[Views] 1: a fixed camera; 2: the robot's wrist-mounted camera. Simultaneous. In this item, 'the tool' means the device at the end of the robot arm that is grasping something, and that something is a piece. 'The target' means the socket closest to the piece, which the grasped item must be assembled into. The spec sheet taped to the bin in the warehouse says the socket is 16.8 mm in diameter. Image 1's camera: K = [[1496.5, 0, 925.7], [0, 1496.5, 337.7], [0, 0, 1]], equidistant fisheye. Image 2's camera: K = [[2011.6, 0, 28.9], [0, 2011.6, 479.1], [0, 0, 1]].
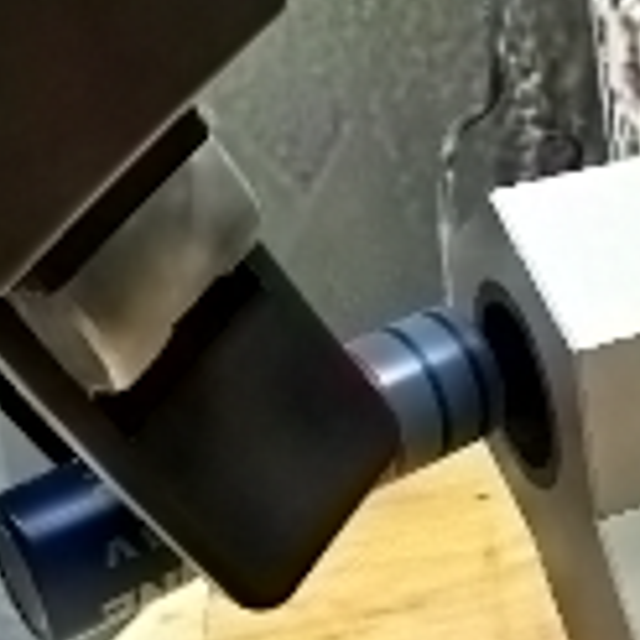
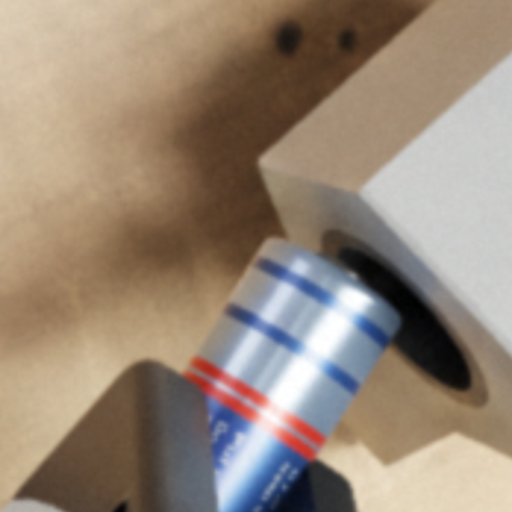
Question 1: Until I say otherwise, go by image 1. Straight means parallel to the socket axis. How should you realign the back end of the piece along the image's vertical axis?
Tilt it up
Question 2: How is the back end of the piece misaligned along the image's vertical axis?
Tilted down
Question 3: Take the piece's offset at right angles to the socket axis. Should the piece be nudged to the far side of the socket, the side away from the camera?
No
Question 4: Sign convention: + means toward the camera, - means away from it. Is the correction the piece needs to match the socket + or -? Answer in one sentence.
The correction is +.
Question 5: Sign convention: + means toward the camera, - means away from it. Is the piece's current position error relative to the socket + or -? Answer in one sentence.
The error is -.
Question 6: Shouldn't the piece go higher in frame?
No
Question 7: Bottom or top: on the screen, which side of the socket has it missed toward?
top
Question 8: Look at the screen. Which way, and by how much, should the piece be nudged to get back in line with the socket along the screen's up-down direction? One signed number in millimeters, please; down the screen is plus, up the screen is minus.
+3 mm
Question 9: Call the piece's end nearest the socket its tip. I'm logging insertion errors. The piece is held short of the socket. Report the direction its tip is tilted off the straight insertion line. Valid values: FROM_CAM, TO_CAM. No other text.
FROM_CAM
